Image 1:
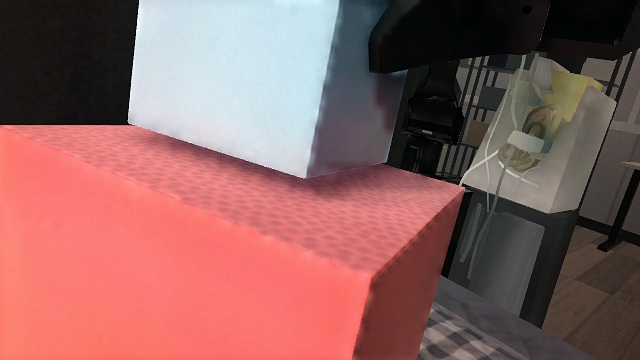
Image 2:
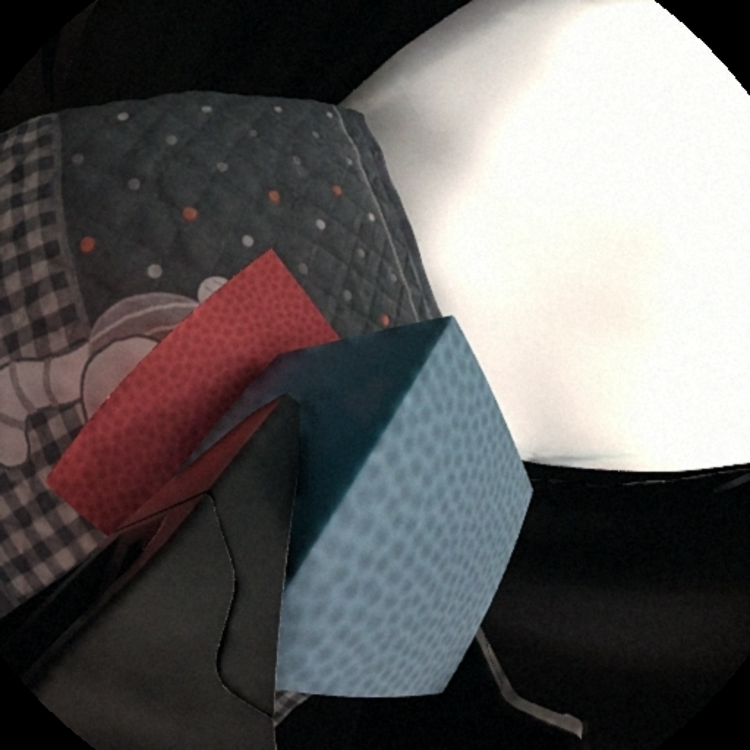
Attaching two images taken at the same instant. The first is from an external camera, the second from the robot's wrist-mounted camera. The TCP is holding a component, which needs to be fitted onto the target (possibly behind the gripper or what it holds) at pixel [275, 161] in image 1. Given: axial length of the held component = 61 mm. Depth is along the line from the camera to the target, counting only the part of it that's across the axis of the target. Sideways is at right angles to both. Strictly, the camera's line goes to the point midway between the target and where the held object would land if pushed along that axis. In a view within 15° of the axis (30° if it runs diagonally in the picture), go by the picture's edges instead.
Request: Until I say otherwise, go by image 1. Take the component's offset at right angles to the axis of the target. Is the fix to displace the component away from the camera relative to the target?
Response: No
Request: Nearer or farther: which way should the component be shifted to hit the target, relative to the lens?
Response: Nearer
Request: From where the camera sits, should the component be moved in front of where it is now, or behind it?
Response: in front
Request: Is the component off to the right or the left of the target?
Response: It's off to the left.
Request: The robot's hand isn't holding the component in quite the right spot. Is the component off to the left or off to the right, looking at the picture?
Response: It's off to the left.
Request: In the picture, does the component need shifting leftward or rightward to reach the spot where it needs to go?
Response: It needs shifting rightward.
